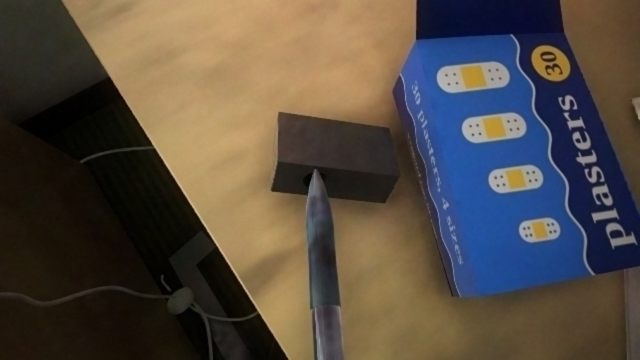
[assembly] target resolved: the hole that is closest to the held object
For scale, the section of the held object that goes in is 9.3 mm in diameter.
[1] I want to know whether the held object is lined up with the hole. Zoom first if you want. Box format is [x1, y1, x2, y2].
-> [230, 130, 360, 260]
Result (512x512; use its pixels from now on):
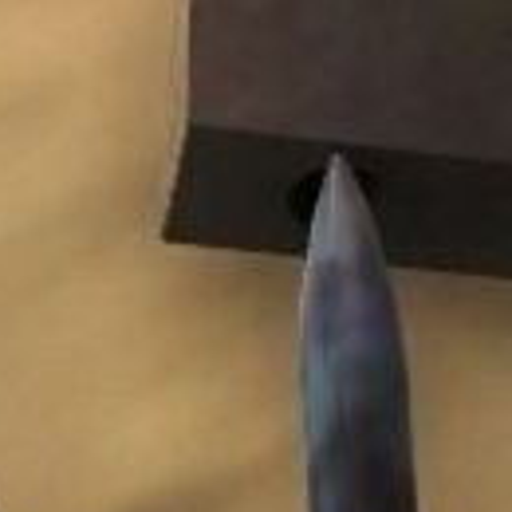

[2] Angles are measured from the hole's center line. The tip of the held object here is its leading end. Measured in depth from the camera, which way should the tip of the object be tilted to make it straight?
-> Away from the camera

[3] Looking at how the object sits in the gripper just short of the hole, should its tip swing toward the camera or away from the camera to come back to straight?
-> Its tip should swing 14.4° away from the camera.

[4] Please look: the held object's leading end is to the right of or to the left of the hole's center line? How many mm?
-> 0 mm

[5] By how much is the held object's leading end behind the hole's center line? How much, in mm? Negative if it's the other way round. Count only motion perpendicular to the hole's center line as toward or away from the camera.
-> -7

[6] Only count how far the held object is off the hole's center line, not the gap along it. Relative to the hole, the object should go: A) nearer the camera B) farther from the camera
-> B
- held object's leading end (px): (337,157)
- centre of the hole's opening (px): (337,200)
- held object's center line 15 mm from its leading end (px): (348,301)
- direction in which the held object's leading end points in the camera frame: [-0.07, -0.89, 0.46]
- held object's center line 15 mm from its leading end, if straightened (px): (345,280)
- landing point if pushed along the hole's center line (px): (337,151)
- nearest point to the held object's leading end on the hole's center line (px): (337,206)
